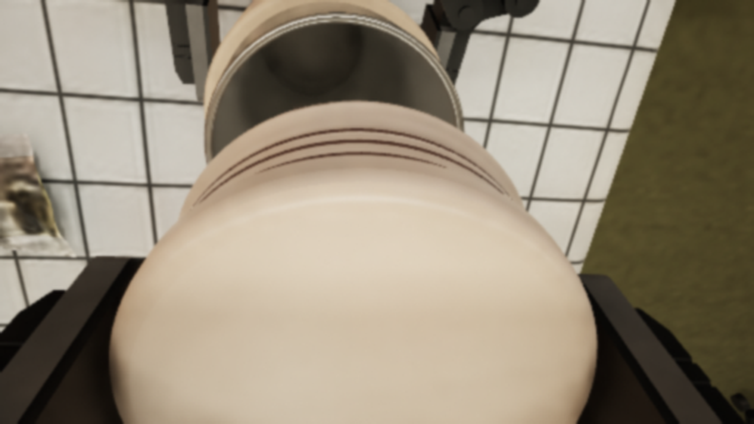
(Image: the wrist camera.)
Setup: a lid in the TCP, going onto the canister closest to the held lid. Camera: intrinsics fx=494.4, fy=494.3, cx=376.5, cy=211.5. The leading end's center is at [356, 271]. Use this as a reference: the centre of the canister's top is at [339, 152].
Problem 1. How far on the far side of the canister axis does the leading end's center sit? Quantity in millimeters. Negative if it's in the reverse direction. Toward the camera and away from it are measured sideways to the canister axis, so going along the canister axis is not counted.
13.9

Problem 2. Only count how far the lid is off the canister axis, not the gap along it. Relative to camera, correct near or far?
Near

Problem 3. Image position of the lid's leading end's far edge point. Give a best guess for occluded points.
[384, 392]

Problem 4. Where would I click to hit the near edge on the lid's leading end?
[315, 103]

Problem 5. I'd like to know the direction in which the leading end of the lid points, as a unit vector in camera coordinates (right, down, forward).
[-0.05, -0.47, 0.88]

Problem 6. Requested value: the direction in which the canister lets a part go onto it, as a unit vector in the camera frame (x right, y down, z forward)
[-0.16, -0.46, 0.88]

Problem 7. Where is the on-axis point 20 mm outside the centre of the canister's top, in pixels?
[349, 190]

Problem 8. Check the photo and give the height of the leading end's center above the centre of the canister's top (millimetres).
25.7

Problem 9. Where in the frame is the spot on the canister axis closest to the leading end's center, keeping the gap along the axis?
[353, 204]

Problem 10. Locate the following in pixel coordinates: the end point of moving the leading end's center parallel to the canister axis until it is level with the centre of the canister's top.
[342, 209]

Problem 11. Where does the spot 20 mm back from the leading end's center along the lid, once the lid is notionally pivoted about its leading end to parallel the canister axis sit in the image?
[371, 346]
